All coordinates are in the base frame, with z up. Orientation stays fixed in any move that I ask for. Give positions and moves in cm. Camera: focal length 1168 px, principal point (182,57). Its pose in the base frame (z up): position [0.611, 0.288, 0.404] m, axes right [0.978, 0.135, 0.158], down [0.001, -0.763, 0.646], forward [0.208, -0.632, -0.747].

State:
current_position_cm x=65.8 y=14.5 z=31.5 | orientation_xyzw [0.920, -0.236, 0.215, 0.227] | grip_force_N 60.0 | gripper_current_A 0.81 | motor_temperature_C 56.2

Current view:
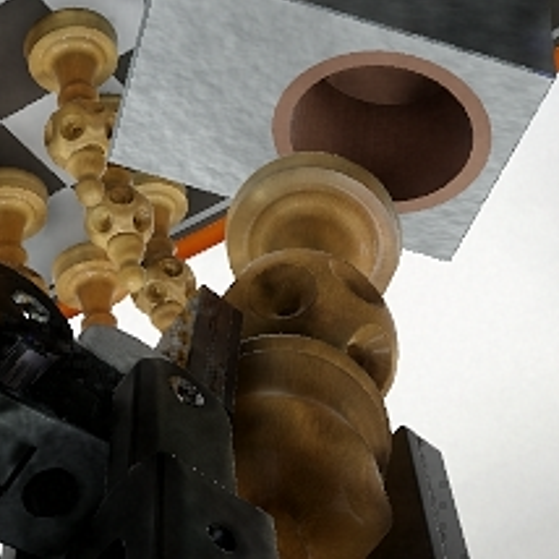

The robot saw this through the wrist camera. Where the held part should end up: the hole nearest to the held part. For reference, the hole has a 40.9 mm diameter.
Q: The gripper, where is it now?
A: x=65.8 y=14.5 z=31.5
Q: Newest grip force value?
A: 60.0 N
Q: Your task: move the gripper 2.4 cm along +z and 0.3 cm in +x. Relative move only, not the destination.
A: x=0.3 y=0.0 z=2.4
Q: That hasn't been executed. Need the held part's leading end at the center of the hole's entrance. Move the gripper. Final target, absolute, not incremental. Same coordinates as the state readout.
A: x=68.0 y=14.6 z=28.8
